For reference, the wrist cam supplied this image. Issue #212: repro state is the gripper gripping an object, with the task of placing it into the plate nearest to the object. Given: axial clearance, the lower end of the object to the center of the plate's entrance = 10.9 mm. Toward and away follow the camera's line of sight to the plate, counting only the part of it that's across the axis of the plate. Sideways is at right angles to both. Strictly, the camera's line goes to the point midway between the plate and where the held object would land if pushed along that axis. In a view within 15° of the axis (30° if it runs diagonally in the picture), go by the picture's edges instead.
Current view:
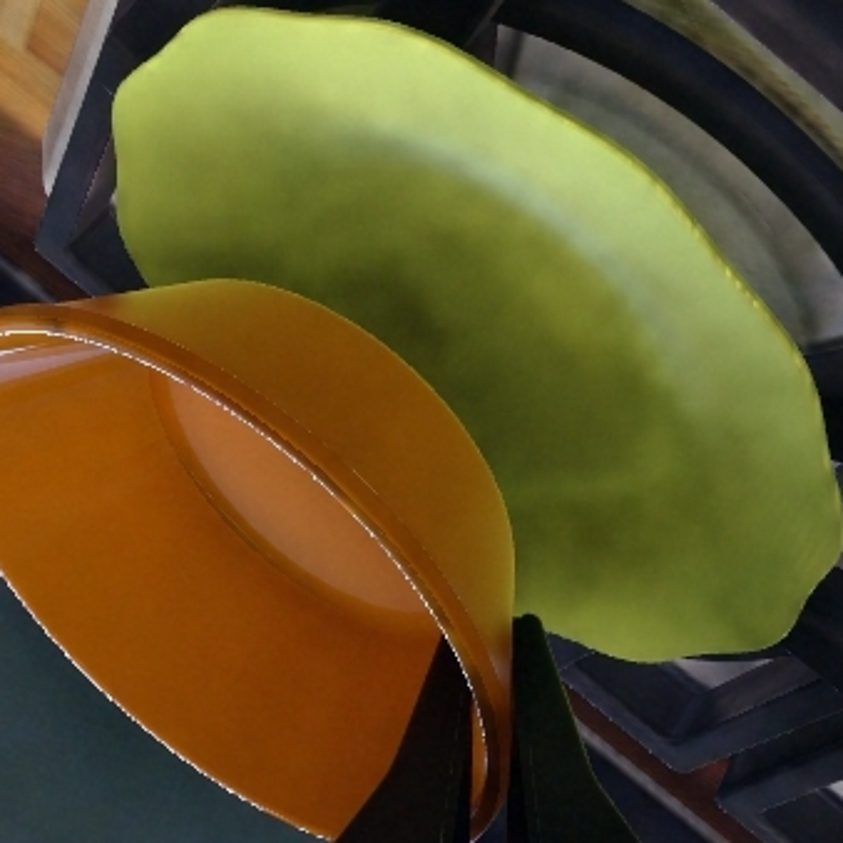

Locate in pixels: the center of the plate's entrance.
(437, 375)
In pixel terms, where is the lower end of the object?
(332, 456)
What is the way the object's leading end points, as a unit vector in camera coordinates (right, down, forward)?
[0.54, -0.63, 0.56]
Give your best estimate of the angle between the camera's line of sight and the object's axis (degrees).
59°
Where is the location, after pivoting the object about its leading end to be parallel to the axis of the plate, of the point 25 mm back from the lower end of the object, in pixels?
(211, 607)
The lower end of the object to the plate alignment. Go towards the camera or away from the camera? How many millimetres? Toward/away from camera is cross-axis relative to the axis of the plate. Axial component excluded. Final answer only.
towards, 12 mm
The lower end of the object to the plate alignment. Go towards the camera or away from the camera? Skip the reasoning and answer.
towards
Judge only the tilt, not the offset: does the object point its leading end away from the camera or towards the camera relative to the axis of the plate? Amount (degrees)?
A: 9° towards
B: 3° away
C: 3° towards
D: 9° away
B
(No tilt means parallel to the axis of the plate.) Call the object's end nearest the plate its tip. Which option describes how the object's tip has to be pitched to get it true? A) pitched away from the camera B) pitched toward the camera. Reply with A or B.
B
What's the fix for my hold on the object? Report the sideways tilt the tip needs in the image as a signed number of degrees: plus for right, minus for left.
-2°
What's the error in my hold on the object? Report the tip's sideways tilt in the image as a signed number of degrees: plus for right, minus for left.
2°
